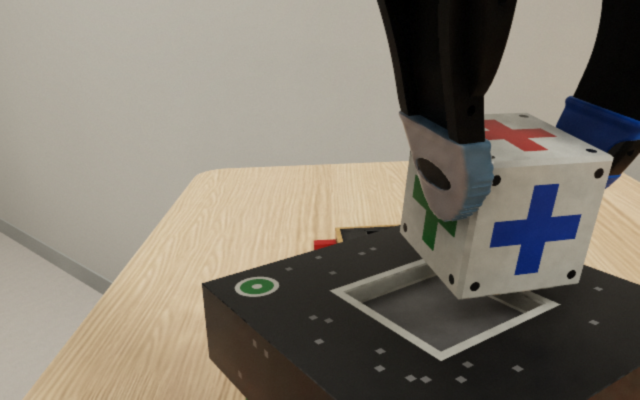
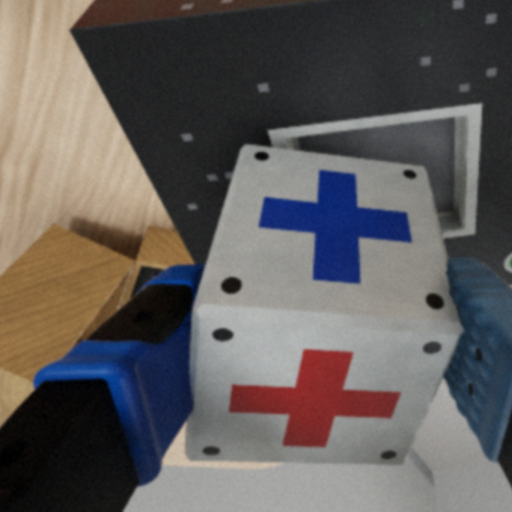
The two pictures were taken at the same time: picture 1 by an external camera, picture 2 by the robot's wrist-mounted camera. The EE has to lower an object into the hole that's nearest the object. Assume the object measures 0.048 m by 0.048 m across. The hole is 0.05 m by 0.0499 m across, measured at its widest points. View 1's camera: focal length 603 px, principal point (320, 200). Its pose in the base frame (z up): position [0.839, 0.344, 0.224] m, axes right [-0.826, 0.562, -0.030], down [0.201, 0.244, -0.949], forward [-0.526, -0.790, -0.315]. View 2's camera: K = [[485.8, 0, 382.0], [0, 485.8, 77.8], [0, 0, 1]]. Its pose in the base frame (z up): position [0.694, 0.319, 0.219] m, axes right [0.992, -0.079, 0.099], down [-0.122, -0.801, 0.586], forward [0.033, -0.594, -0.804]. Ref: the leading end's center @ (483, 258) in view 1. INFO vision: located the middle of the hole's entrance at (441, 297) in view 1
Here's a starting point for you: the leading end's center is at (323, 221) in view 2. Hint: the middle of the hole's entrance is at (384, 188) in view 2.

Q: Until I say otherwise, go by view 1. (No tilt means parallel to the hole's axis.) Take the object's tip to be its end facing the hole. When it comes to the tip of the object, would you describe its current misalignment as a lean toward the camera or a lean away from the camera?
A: Away
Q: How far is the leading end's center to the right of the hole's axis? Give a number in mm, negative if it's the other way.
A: 14.5
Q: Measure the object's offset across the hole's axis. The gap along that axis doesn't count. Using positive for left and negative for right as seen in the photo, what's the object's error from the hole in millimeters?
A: -14.5 mm
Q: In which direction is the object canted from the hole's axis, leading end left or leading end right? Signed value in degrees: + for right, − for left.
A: -6
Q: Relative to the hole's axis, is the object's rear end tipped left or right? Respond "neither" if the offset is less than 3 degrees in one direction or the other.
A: right
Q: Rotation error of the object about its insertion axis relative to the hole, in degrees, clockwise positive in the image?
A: +17
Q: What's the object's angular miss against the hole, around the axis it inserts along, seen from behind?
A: 17 degrees clockwise
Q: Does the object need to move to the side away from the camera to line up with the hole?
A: No
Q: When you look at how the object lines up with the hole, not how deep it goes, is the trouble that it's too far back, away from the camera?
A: Yes
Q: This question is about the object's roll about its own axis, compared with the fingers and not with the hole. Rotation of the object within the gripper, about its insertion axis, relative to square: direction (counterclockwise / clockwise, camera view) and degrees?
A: clockwise, 9°
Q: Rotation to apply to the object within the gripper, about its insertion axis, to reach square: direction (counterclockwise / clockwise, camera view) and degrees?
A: counterclockwise, 9°
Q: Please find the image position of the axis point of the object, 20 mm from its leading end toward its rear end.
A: (493, 209)
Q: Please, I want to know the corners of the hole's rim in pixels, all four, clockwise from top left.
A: (344, 291), (441, 257), (543, 303), (440, 350)
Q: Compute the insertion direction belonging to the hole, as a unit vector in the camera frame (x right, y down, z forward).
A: [0.03, 0.95, 0.31]
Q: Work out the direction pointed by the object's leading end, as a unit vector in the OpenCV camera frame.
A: [-0.06, 0.91, 0.42]
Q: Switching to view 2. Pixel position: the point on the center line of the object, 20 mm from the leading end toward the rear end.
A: (320, 280)
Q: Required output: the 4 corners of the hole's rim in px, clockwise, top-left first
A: (285, 139), (467, 116), (463, 228), (315, 248)
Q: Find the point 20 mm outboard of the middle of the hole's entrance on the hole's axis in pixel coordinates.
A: (391, 245)
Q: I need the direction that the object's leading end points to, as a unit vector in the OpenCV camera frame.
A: [-0.08, -0.47, 0.88]
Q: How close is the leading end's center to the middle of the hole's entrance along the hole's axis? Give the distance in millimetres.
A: 11.5 mm
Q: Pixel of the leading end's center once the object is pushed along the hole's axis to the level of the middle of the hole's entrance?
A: (323, 189)
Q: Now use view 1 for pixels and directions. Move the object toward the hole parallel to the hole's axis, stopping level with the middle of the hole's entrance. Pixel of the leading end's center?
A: (481, 286)
